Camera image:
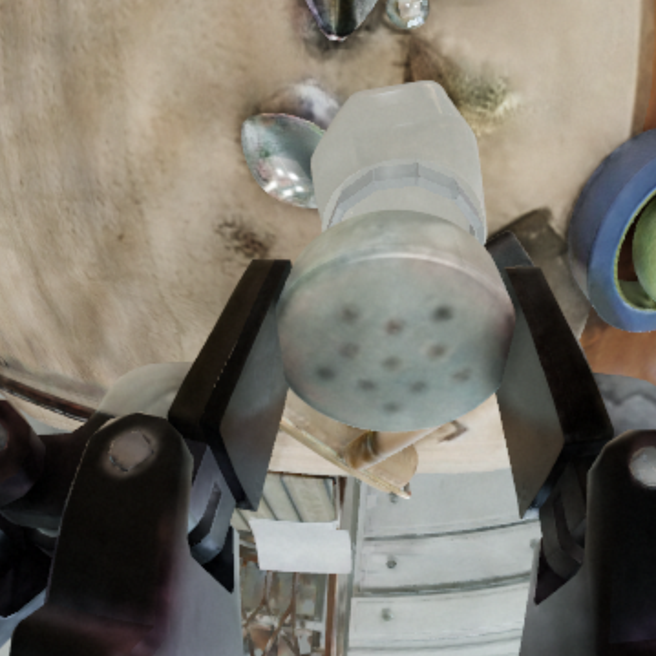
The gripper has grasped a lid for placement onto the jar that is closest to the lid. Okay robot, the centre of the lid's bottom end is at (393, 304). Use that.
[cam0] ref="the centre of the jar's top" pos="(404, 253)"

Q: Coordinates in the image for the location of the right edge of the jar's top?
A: (485, 251)
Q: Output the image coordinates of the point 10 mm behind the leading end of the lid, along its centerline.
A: (393, 337)
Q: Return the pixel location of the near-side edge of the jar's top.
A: (403, 176)
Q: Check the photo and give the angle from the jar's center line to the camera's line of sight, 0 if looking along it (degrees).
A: 31
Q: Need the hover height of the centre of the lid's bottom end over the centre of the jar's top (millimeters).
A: 15
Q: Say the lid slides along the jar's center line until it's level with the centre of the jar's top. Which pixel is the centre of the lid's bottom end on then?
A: (393, 264)
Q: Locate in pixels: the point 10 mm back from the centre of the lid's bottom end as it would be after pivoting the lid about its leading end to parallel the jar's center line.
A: (393, 339)
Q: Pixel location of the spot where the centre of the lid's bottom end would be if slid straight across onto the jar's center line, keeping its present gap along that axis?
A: (405, 293)
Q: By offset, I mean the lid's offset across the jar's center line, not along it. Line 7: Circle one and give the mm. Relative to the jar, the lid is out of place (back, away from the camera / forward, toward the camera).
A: Back, away from the camera, 3 mm
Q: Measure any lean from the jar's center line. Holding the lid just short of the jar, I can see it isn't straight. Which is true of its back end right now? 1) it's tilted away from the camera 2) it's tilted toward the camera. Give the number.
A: 2
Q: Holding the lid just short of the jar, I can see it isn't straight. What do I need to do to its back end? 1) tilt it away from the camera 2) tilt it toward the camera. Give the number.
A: 1
